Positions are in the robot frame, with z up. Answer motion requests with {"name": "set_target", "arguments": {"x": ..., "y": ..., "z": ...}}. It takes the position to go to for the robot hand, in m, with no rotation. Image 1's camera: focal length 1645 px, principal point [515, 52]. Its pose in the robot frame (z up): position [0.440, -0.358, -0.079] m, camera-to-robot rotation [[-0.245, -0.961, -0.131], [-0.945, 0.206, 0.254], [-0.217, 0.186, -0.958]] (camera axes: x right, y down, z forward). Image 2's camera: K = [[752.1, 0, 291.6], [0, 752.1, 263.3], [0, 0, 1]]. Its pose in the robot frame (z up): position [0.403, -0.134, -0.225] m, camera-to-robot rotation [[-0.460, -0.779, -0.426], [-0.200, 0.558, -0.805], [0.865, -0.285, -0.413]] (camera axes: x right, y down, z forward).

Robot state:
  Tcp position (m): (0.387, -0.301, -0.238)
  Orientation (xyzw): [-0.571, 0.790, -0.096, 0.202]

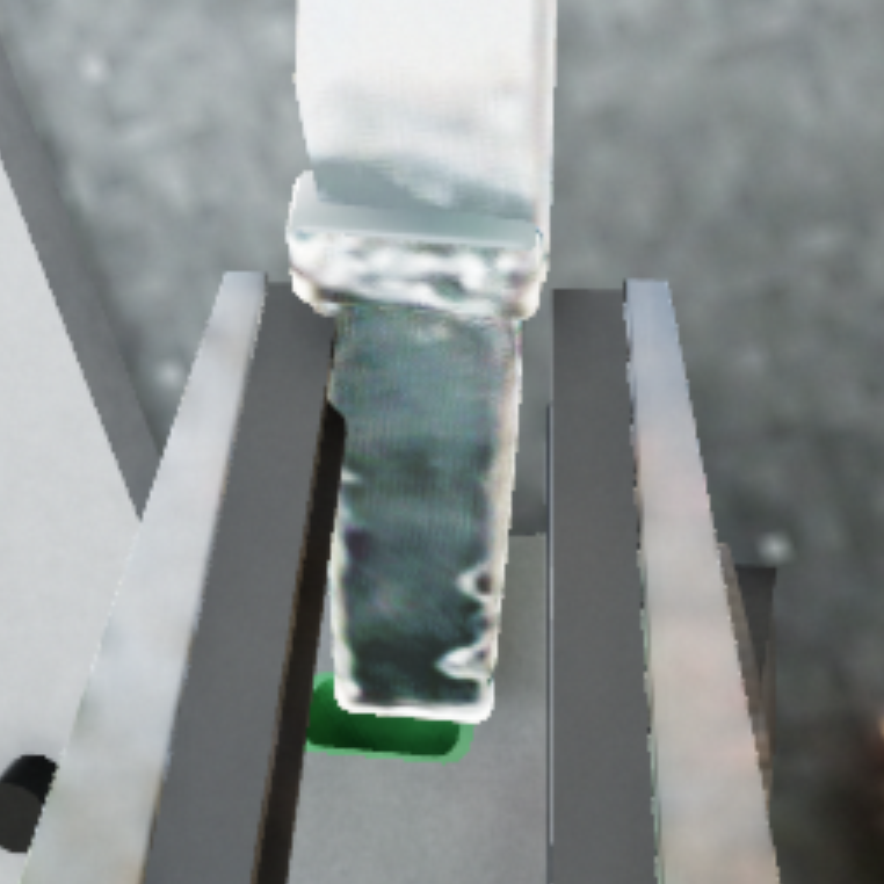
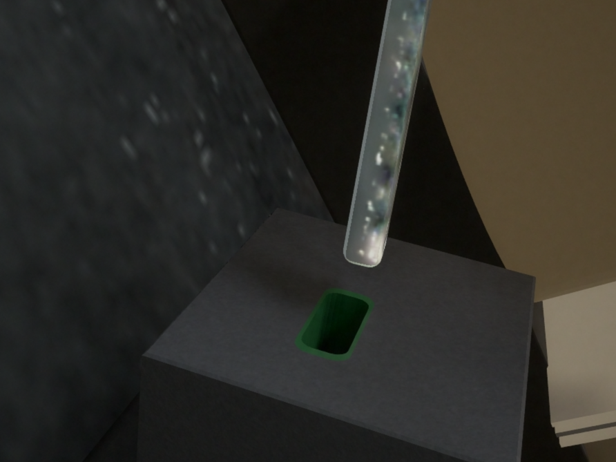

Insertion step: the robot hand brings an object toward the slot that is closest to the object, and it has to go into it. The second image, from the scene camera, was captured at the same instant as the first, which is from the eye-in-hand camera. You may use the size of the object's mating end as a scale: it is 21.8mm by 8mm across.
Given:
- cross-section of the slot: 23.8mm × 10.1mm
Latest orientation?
[-0.571, 0.790, -0.096, 0.202]

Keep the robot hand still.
{"name": "set_target", "arguments": {"x": 0.387, "y": -0.301, "z": -0.238}}

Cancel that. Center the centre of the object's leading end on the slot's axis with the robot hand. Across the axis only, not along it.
{"name": "set_target", "arguments": {"x": 0.389, "y": -0.293, "z": -0.240}}
